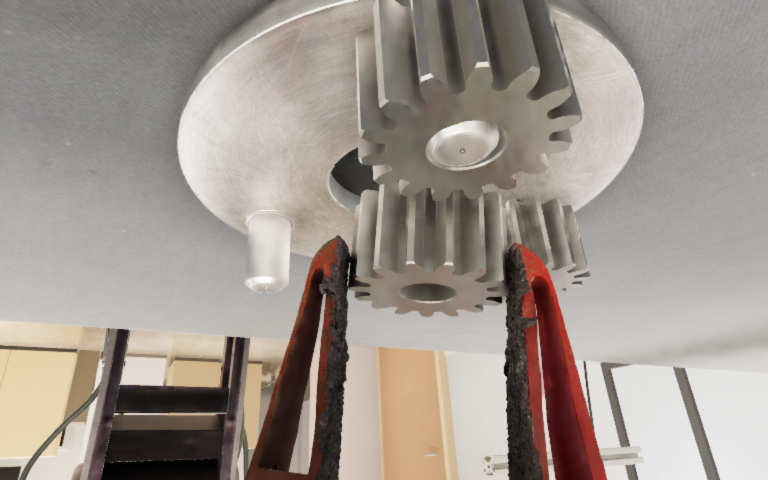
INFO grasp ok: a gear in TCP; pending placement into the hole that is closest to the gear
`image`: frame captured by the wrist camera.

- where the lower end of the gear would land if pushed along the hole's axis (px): (424, 166)
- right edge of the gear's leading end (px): (504, 211)
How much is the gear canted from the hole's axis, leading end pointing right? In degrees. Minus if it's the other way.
6
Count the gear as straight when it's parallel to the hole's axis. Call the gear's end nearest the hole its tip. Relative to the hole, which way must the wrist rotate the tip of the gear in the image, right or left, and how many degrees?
Left, 6 degrees
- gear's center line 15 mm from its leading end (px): (428, 258)
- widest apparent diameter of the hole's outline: 158 px
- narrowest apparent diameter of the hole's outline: 84 px
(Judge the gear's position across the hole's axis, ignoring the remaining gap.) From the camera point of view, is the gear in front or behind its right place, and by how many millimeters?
In front, 9.2 mm
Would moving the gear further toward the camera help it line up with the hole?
No
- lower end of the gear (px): (429, 211)
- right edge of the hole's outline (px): (487, 176)
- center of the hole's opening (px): (407, 184)
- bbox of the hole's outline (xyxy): [329, 135, 487, 220]
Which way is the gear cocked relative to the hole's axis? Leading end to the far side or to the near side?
far side
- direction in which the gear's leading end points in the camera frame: [0.06, -0.90, 0.43]
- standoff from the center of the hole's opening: 0.0156 m
